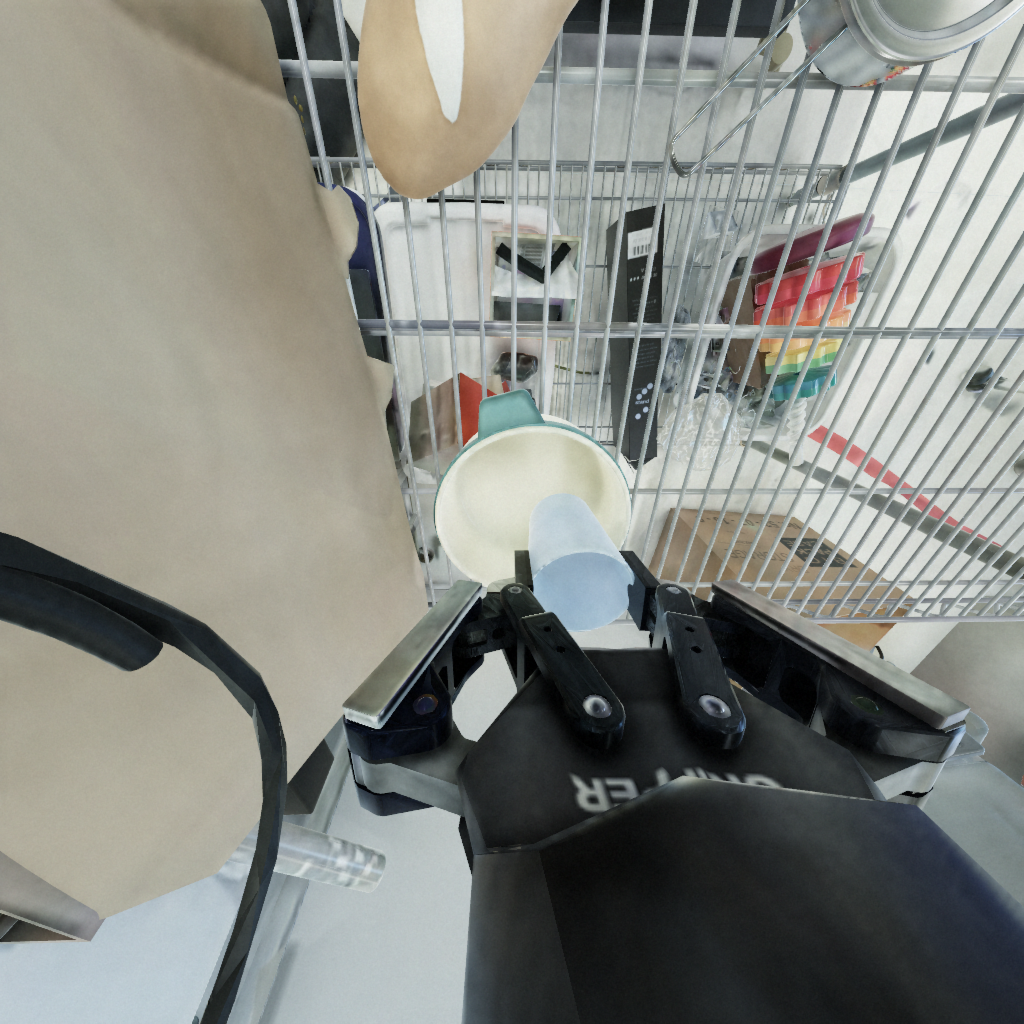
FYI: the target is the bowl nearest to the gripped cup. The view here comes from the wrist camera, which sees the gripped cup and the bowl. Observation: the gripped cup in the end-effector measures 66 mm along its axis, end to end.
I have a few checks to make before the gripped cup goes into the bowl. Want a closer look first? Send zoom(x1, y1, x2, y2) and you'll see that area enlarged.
zoom(410, 310, 850, 750)
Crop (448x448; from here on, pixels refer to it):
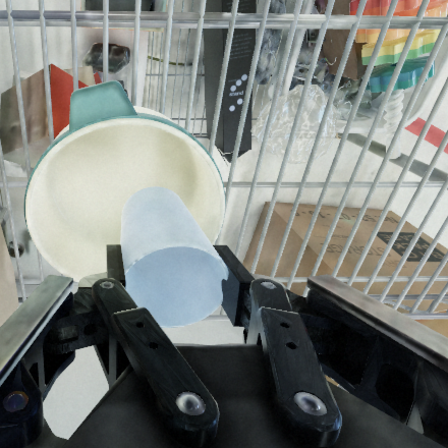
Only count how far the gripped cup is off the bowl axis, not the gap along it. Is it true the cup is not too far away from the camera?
Yes
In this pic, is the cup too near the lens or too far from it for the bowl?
Too near
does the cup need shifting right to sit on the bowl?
no
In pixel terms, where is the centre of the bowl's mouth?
(125, 219)
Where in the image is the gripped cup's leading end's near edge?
(147, 186)
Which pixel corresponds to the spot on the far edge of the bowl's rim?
(142, 288)
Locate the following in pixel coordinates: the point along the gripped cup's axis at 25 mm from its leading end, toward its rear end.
(159, 236)
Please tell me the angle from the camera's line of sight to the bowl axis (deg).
32
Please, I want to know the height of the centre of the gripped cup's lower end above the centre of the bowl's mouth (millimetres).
2.1
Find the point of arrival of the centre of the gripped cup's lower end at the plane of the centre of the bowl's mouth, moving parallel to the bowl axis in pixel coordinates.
(152, 211)
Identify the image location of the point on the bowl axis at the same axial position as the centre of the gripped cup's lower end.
(125, 221)
